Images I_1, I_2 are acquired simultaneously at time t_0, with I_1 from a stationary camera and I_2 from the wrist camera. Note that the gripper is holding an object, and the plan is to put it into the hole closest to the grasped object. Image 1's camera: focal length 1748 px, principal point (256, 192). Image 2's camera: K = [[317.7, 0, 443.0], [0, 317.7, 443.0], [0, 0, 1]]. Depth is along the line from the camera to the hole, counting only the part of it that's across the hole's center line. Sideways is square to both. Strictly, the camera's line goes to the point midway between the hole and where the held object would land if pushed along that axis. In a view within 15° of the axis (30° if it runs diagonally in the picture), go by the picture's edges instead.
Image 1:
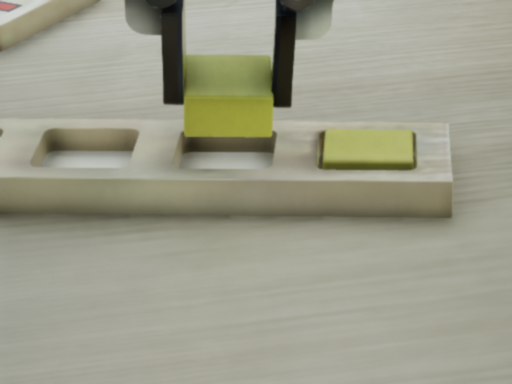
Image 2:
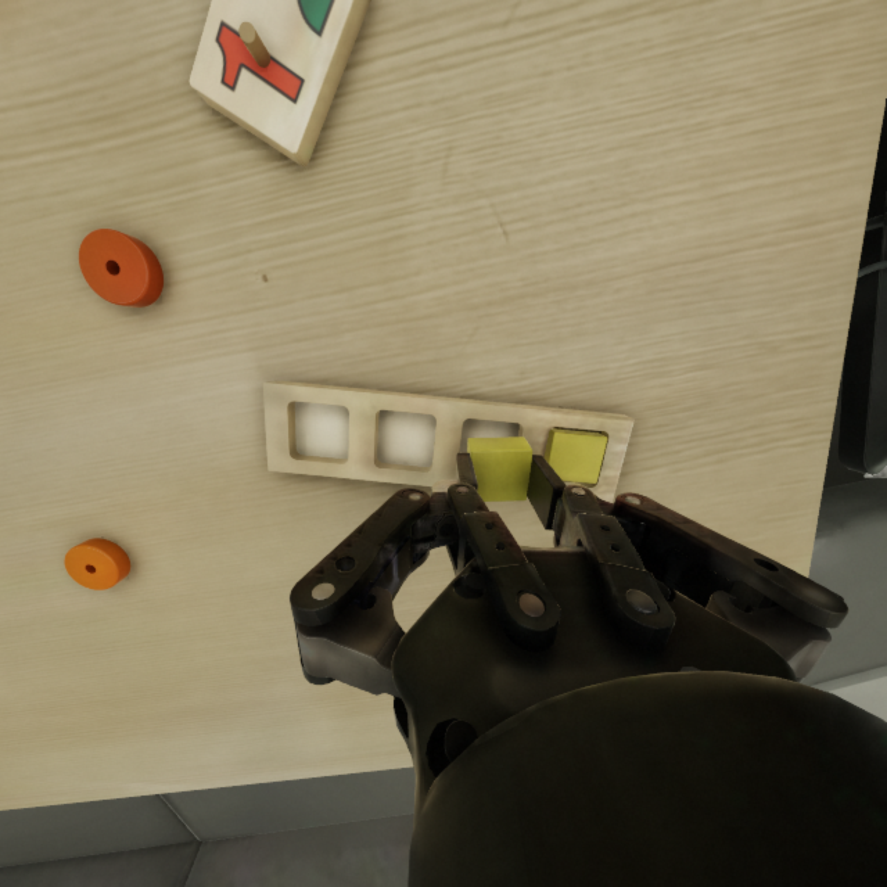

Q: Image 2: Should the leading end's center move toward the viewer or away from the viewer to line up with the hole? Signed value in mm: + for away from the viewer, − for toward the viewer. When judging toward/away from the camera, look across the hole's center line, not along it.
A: -3
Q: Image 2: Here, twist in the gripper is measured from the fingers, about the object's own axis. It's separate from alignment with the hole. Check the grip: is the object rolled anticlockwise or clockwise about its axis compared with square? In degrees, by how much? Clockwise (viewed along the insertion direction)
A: 2° anticlockwise
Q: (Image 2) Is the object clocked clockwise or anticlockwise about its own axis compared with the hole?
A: Anticlockwise
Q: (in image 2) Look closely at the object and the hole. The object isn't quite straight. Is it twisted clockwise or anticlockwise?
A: anticlockwise
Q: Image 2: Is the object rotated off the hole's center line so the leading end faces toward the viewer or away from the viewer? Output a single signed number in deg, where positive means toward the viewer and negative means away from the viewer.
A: 9
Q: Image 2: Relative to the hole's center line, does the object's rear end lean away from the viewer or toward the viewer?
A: Away
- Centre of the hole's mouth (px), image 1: (225, 148)
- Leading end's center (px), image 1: (227, 115)
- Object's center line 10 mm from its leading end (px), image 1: (227, 91)
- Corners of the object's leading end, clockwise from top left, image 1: (184, 93), (269, 94), (272, 138), (183, 137)
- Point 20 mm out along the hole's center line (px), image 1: (223, 96)
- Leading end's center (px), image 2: (494, 461)
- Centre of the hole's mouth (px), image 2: (489, 450)
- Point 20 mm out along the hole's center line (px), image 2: (494, 461)
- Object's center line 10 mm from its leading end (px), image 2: (497, 470)
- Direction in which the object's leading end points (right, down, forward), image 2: [-0.03, -0.42, 0.91]
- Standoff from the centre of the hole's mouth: 14 mm
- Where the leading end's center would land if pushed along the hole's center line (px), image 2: (491, 454)
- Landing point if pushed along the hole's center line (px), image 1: (228, 151)
